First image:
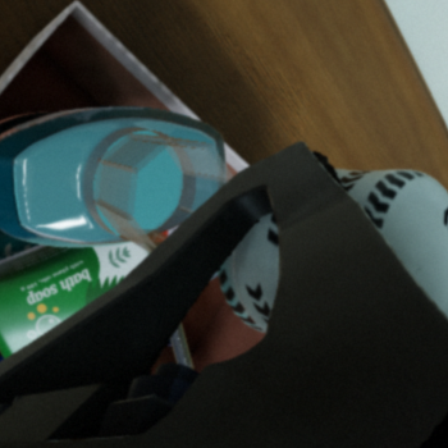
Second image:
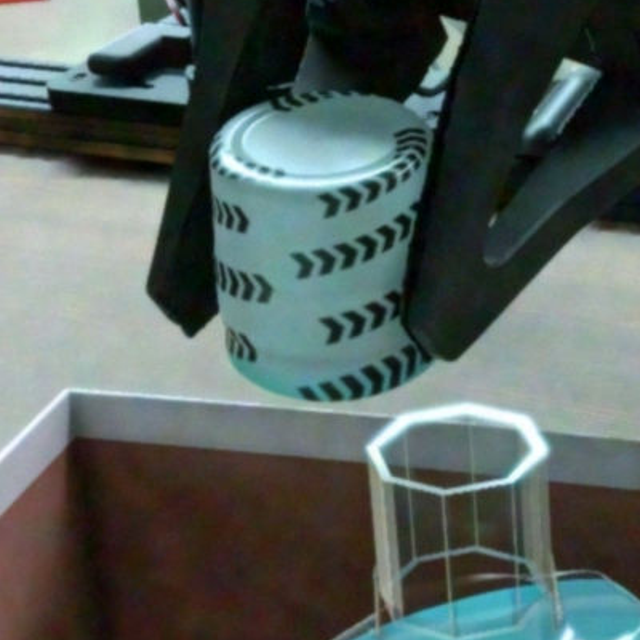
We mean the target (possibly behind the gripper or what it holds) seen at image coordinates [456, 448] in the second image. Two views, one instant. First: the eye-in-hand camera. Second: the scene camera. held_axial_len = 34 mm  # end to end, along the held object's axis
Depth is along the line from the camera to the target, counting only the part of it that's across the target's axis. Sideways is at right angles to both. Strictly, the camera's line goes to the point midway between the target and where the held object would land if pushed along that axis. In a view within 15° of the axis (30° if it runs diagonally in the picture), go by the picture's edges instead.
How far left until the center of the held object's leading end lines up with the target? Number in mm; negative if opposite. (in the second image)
-16.2
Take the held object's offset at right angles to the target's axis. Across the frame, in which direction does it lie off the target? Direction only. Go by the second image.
left
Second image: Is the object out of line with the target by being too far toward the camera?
No
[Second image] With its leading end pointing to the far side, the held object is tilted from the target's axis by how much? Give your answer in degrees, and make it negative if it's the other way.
7
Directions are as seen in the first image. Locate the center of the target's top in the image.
(183, 199)
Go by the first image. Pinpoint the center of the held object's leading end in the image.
(282, 254)
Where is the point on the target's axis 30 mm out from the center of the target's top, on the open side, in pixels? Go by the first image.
(265, 223)
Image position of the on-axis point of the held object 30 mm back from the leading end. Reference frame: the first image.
(400, 267)
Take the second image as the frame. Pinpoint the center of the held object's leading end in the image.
(337, 342)
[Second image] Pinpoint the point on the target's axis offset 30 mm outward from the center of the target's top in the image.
(444, 262)
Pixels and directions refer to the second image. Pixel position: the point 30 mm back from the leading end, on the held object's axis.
(323, 161)
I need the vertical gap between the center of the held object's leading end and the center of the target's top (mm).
16.5 mm
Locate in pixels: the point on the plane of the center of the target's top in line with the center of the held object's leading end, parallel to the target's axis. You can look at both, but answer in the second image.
(346, 441)
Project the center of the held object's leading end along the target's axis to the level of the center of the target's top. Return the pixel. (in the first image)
(238, 238)
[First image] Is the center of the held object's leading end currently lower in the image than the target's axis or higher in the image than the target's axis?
Lower
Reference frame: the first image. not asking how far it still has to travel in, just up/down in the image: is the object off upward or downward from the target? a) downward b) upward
a
